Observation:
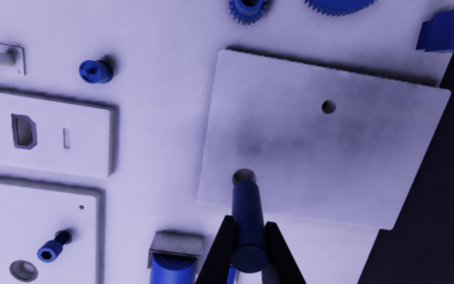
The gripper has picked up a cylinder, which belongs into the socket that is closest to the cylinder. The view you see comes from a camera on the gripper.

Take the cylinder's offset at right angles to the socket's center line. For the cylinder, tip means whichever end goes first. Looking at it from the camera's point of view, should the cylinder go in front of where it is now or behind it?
behind
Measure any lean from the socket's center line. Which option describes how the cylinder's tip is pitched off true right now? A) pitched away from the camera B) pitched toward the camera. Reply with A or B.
B
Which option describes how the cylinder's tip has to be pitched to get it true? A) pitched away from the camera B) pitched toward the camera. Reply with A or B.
A
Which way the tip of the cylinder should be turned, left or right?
It should be turned to the left.
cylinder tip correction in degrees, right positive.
-4
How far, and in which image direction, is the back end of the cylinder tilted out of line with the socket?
4° to the left
